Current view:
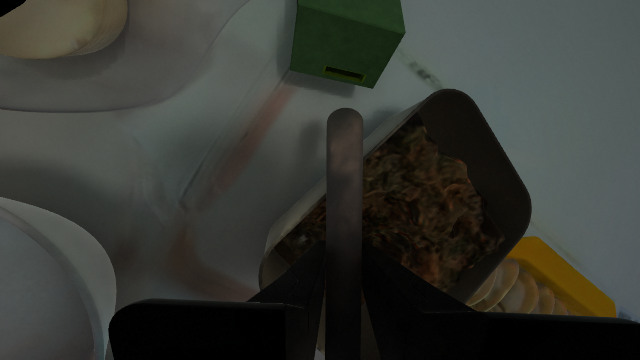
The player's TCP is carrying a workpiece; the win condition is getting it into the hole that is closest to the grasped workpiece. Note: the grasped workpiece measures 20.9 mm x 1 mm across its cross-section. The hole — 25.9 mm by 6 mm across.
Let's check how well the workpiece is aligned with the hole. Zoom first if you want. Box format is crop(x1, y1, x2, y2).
crop(240, 10, 470, 240)
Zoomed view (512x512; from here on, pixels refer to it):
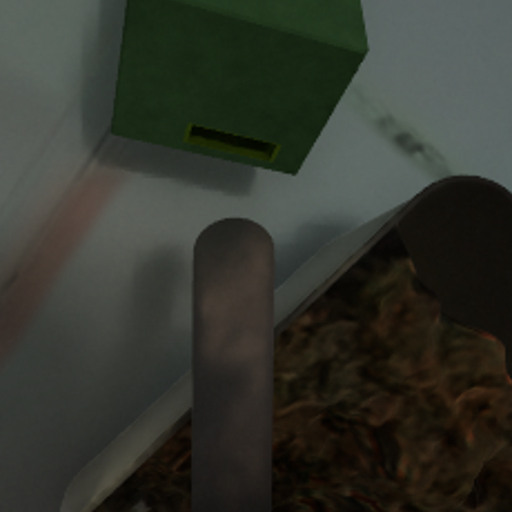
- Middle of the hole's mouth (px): (232, 143)
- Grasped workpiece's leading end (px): (233, 218)
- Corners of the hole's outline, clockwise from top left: (192, 124), (277, 144), (269, 160), (187, 141)
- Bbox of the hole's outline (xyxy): [187, 124, 277, 160]
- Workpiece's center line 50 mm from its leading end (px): (232, 394)
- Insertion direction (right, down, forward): [0.05, -0.91, 0.40]
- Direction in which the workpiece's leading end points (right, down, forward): [0.05, -0.92, 0.38]
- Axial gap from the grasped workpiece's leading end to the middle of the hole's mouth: 30.4 mm
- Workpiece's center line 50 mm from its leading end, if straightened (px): (233, 392)
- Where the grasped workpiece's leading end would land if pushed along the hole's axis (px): (233, 136)

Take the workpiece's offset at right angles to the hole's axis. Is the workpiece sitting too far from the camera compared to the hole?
No

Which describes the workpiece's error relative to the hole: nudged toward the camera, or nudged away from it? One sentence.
It's nudged toward the camera.

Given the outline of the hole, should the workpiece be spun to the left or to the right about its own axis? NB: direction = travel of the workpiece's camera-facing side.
Right

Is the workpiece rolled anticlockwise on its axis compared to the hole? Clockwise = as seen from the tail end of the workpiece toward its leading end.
Yes

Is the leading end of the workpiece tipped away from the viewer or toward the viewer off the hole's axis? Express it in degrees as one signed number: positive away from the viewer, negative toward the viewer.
-1

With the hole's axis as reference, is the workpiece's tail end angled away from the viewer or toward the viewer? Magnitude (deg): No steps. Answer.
Away, 1°

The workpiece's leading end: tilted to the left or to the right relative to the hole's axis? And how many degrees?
0°
